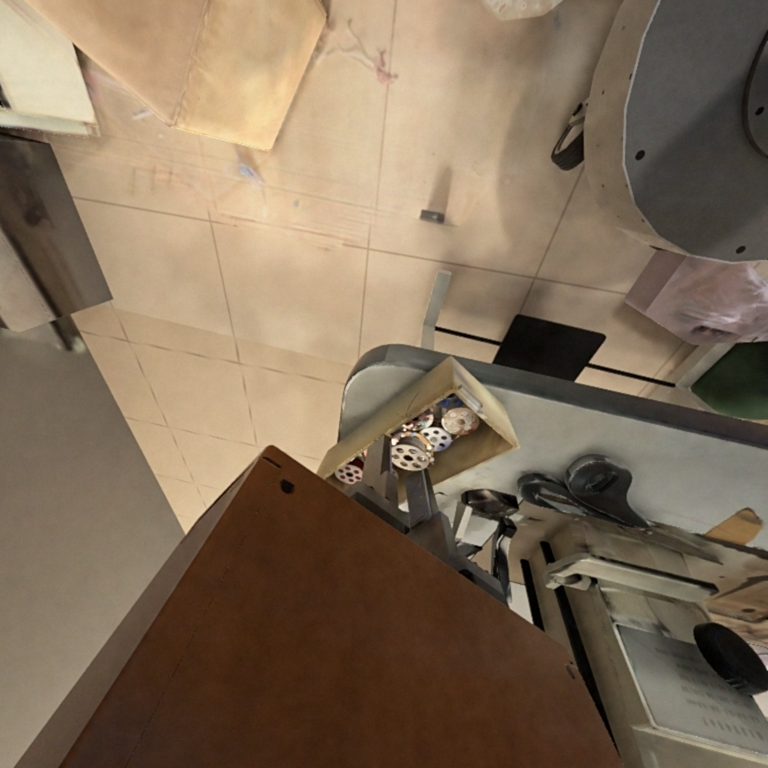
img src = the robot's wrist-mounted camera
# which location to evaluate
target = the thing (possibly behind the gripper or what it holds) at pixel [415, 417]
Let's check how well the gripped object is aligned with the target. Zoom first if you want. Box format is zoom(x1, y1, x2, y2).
zoom(370, 380, 470, 480)
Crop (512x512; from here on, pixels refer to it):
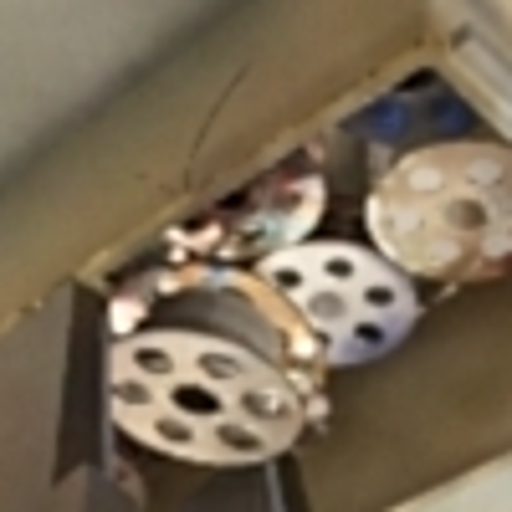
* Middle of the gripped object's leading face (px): [212, 327]
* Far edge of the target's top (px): [223, 258]
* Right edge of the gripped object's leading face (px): [316, 350]
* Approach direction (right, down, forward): [0.16, -0.57, 0.80]
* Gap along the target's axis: 28 mm
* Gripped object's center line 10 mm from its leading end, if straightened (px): [206, 389]
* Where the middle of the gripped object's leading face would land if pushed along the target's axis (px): [228, 181]
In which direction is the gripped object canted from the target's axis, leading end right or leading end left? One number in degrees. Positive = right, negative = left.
6
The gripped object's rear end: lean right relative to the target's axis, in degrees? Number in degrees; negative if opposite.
-6
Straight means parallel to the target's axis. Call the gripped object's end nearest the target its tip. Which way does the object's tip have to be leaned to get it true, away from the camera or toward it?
Away
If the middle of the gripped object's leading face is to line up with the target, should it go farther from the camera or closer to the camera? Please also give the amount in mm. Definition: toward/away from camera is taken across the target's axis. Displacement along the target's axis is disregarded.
Farther, 2 mm
